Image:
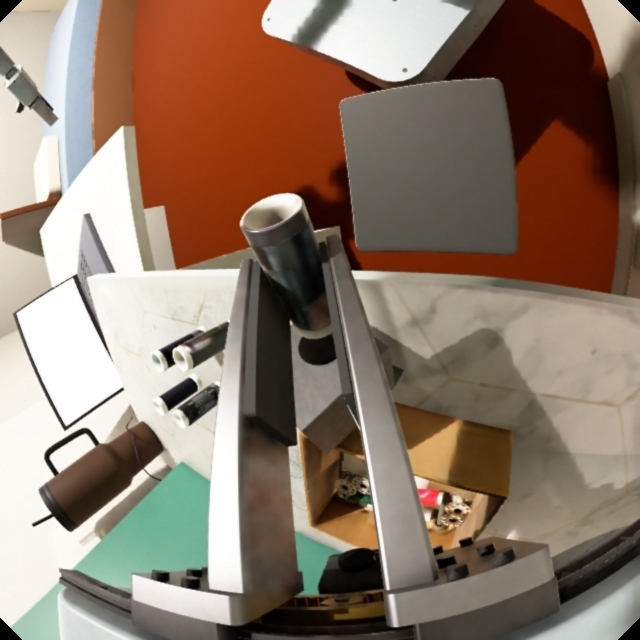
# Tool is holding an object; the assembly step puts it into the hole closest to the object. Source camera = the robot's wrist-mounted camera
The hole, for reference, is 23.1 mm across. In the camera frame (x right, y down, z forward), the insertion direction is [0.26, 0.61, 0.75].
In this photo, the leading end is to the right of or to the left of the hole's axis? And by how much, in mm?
right, 2.8 mm
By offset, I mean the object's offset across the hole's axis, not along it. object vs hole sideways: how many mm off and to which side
2.8 mm, right
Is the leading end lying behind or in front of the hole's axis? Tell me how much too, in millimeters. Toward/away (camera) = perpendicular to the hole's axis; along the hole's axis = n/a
in front, 5.1 mm
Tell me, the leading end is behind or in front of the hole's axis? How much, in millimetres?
in front, 5.1 mm
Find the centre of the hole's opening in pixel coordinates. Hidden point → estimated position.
[321, 344]
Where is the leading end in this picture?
[317, 319]
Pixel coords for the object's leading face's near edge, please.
[325, 337]
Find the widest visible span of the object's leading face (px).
48 px
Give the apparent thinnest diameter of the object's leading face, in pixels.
37 px
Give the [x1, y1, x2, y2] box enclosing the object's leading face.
[294, 300, 341, 339]
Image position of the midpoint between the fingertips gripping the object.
[301, 280]
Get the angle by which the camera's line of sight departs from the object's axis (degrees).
40°
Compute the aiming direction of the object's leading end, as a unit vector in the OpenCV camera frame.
[0.25, 0.59, 0.77]
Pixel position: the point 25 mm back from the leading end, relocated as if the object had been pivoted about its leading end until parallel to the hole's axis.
[298, 274]
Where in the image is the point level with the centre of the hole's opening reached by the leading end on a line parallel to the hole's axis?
[330, 349]
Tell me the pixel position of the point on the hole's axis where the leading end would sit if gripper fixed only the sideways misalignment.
[307, 313]
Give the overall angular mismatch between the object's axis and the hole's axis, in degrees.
2°
